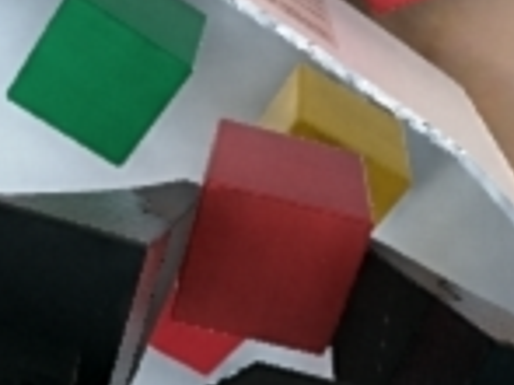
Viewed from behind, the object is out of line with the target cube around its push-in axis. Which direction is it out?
Counterclockwise

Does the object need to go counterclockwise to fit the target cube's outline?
No

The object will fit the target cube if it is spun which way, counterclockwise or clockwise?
clockwise

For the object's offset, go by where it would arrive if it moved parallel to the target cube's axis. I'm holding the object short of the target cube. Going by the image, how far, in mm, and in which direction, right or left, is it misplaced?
10 mm, left

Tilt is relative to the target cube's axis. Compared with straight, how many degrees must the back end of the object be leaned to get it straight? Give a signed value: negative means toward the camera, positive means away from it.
+7°

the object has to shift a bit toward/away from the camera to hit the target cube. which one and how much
away, 7 mm

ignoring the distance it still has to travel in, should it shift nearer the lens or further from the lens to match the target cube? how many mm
further from the lens, 7 mm
